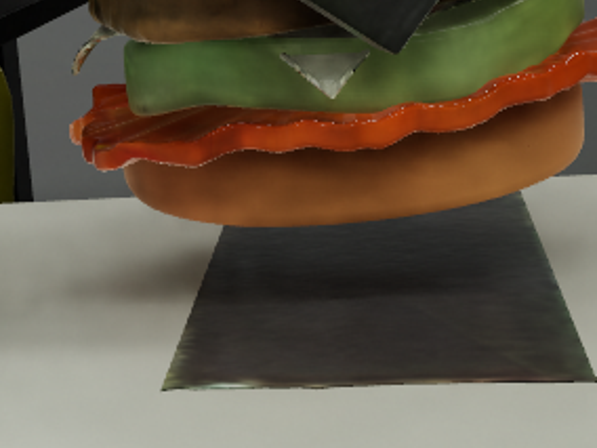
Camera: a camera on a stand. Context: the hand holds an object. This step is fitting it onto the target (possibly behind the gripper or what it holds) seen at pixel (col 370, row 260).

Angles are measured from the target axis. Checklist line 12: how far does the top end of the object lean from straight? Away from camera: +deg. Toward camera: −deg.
-2°
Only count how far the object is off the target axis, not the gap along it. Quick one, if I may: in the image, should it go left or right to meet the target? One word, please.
right
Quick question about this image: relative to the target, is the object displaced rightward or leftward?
It's displaced leftward.
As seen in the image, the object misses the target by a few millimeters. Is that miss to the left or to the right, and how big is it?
To the left, 3.3 mm
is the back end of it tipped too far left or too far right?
left
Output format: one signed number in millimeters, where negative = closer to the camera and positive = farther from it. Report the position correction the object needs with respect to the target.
-5.2
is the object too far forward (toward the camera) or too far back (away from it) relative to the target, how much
too far back, 5.2 mm
